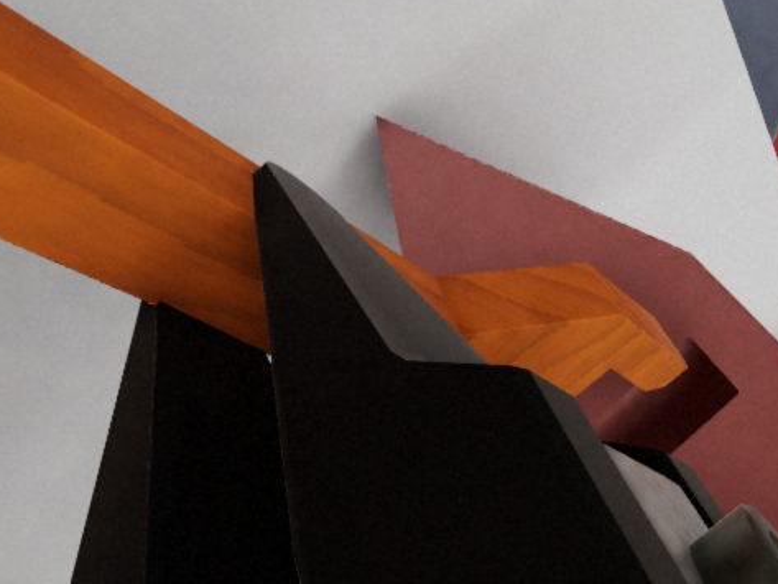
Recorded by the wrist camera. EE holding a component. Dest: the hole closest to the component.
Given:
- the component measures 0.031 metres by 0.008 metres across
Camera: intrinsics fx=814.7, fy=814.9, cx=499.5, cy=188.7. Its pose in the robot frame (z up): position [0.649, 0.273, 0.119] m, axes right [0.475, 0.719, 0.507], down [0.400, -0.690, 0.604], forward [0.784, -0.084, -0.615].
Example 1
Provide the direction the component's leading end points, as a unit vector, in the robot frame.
[0.99, 0.03, 0.15]
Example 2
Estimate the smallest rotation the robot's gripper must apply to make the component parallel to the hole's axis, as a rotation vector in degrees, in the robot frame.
[0, 9, -2]
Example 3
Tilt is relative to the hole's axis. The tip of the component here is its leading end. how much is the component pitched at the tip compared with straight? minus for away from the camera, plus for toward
+9°
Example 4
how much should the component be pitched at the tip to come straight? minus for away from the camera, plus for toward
-9°
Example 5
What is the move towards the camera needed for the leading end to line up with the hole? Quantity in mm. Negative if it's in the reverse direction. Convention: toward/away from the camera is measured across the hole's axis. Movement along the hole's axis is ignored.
-0.2
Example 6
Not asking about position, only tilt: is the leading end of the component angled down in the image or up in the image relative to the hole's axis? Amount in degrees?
down, 3 degrees
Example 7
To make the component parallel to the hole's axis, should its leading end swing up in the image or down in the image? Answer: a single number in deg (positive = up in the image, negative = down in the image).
3
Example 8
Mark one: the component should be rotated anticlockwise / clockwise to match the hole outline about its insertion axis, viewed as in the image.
anticlockwise
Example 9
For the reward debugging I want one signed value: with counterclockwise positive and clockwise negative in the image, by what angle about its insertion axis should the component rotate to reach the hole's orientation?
5°
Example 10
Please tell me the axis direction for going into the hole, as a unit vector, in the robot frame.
[1.00, 0.00, 0.00]
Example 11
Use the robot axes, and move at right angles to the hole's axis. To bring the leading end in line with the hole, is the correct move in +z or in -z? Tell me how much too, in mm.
-z, 0.2 mm
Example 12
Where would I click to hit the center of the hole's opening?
(622, 446)
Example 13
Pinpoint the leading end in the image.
(568, 423)
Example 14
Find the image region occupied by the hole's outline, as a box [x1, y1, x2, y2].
[513, 335, 740, 559]
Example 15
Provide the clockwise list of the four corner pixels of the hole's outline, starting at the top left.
(513, 495), (689, 335), (740, 392), (552, 559)
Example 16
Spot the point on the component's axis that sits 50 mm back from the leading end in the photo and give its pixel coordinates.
(226, 242)
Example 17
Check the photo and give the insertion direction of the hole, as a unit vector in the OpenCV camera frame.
[0.47, 0.40, 0.78]
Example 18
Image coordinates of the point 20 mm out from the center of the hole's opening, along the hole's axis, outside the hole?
(559, 419)
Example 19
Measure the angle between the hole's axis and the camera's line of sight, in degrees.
22 degrees
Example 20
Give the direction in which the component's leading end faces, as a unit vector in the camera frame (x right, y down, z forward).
[0.57, 0.47, 0.68]
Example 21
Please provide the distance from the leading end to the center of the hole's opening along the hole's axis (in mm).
17.9 mm
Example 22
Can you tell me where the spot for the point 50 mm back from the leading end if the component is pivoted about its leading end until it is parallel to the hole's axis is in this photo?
(268, 296)
